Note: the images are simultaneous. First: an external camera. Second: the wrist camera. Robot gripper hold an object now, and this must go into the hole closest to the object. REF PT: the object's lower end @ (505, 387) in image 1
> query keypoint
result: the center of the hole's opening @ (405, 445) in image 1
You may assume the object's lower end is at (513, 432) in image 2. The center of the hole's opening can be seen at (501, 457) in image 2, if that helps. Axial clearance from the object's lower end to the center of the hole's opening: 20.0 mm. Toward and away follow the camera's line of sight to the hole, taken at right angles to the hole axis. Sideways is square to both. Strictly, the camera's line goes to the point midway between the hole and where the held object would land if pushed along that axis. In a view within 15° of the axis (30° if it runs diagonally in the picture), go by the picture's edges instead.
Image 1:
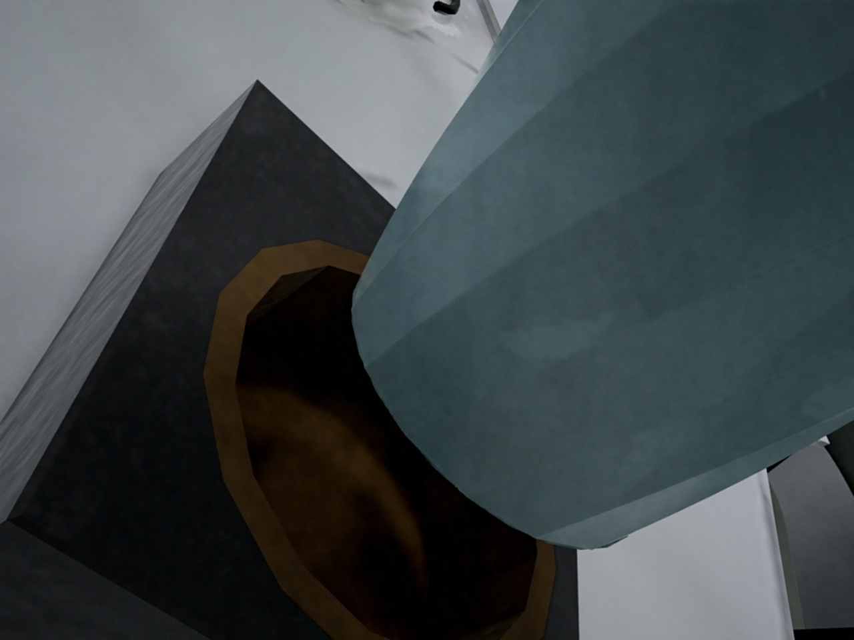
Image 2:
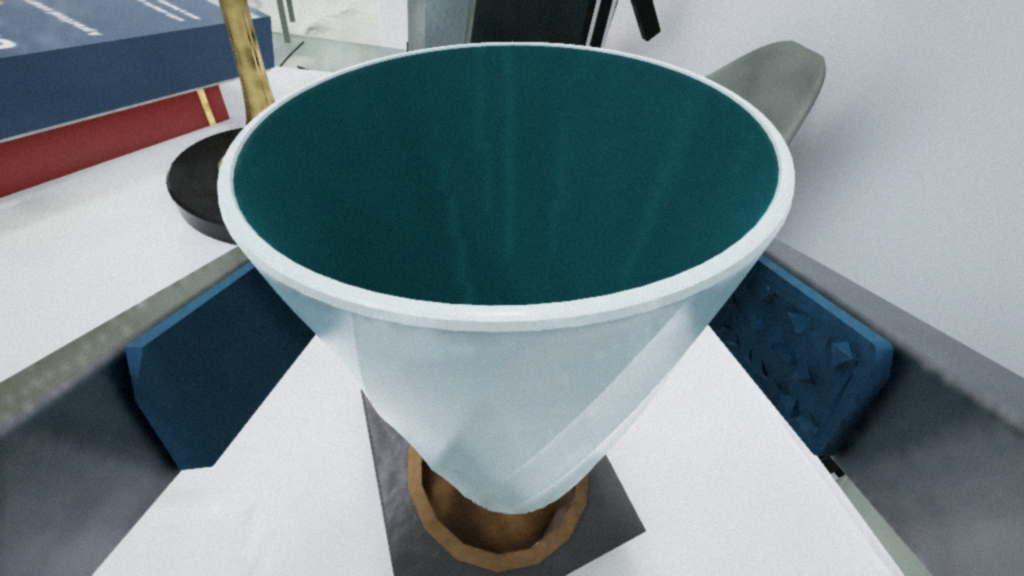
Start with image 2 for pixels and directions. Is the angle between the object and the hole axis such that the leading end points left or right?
Right
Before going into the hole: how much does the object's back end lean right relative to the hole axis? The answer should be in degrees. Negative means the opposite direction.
-12
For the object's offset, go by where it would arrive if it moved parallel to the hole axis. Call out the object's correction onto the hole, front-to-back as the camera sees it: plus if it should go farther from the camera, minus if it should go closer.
-3.5 mm
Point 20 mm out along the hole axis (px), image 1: (496, 393)
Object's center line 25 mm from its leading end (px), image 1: (613, 282)
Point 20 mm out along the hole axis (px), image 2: (511, 441)
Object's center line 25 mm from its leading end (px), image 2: (512, 404)
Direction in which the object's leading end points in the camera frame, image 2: [0.01, 0.68, 0.73]
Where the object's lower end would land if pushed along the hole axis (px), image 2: (503, 449)
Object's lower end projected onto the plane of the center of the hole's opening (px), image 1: (416, 439)
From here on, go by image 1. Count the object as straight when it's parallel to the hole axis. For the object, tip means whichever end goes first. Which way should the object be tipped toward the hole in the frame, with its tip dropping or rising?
rising
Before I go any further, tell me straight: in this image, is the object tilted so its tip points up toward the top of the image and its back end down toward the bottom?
No
